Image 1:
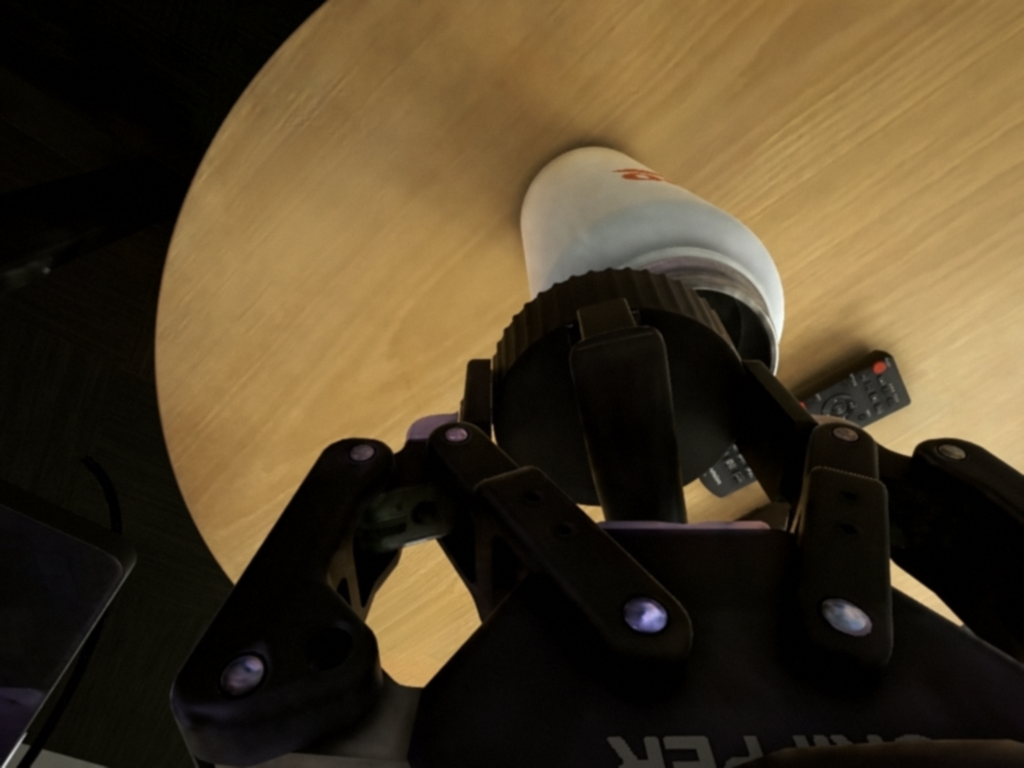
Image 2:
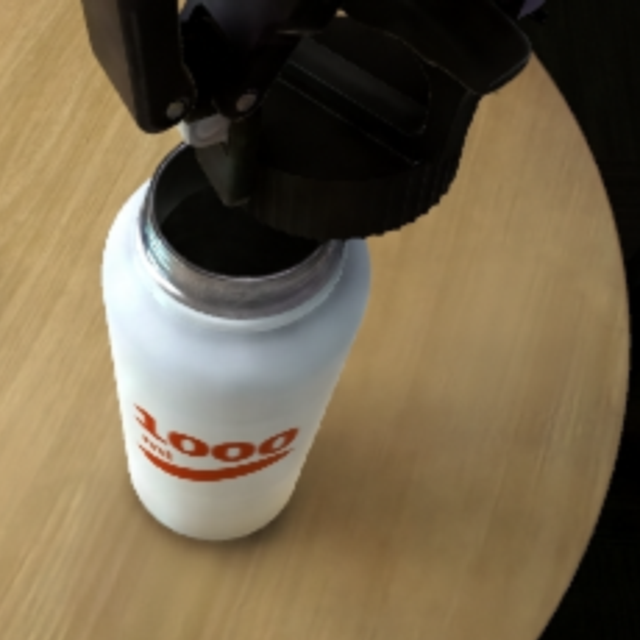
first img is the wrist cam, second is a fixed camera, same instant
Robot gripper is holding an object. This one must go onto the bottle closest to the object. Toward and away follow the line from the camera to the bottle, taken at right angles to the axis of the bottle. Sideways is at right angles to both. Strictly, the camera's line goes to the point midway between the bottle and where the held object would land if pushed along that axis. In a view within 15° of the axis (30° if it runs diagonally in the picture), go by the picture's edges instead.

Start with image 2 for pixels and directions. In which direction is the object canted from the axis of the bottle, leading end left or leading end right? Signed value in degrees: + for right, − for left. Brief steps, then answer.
Leading end at (334, 152)
30 mm back along its center line: (343, 64)
If it were straight, that would be at (353, 76)
The difference has a component of 11.7 px left
At about 3.92 px/mm, that's 11.7 / 3.92 = 3.0 mm
Its back end leans asin(3.0 / 30) = 6° that way, so its leading end points right
Answer: +6
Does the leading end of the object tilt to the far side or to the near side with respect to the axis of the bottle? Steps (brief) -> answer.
If it were straight, the object would be seen about 40° from end-on
It's seen about 48° from end-on
Its back end leans 48 - 40 = 8° to the far side, so its leading end points to the near side
Answer: near side
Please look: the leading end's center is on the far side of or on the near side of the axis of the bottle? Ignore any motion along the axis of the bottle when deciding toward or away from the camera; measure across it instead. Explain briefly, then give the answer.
Image 2: leading end at (334, 152), bottle at (243, 200)
Image 1: leading end at (607, 374), bottle at (686, 371)
Let g be the gap along the axis, d the offset away from image 2's camera, and s the offset to the right in image 2
s ≈ 23.7 mm
In image 2 it looks 15.5 mm out along the axis: 0.6 g + 0.8 d - 0.06 s = 15.5
In image 1 it looks -19.3 mm across the axis (right is positive): -0.96 d - 0.27 s = -19.3
Solving: g = 10.3 mm, d = 13.4 mm
Answer: far side
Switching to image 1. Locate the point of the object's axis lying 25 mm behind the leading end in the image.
(622, 430)
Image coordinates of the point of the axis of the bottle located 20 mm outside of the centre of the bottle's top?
(706, 401)
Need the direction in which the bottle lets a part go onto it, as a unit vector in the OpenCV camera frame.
[-0.02, -0.46, 0.89]
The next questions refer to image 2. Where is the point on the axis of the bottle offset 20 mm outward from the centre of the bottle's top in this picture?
(248, 156)
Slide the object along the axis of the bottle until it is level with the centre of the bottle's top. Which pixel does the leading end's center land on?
(328, 175)
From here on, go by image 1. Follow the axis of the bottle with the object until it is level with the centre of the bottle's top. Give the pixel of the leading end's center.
(602, 359)
